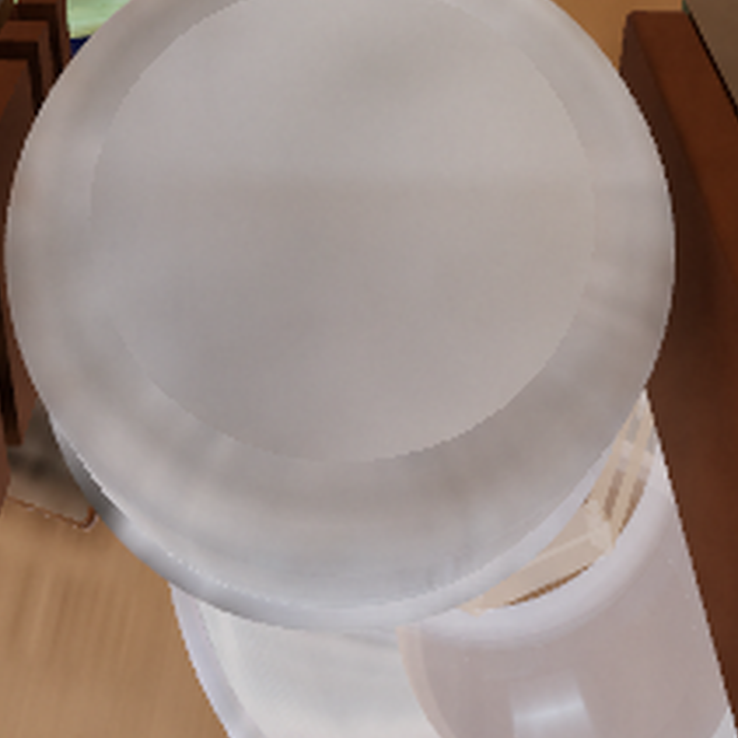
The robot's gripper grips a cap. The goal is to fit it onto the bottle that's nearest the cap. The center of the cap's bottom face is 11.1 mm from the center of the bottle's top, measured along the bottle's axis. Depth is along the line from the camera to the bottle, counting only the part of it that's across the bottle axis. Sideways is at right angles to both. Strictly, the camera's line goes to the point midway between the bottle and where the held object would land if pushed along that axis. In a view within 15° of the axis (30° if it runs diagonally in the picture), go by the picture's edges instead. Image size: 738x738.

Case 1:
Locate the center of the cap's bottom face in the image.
(338, 311)
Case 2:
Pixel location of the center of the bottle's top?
(445, 367)
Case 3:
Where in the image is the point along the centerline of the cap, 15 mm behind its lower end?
(342, 214)
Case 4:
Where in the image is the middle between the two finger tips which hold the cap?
(346, 112)
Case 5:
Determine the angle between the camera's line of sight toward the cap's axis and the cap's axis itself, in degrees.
15°
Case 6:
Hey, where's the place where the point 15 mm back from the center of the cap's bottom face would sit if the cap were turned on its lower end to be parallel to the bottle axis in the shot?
(268, 208)
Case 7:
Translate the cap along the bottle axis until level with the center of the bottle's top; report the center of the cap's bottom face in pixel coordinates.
(375, 365)
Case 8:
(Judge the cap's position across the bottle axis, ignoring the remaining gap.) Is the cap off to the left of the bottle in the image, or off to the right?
It's off to the left.
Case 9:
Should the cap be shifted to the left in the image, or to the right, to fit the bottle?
It should be shifted to the right.
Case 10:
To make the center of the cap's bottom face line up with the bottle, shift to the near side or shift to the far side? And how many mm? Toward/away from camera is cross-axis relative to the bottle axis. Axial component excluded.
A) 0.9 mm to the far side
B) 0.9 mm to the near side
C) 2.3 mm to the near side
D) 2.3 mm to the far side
C
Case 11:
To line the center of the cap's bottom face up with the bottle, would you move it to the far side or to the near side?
near side
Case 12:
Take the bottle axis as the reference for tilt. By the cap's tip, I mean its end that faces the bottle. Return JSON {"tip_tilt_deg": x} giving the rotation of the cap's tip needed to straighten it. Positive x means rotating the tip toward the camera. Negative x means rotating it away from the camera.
{"tip_tilt_deg": 7}
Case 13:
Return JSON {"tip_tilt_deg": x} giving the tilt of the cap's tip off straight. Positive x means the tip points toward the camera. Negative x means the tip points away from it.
{"tip_tilt_deg": -7}
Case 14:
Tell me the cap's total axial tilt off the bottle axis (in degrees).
12°
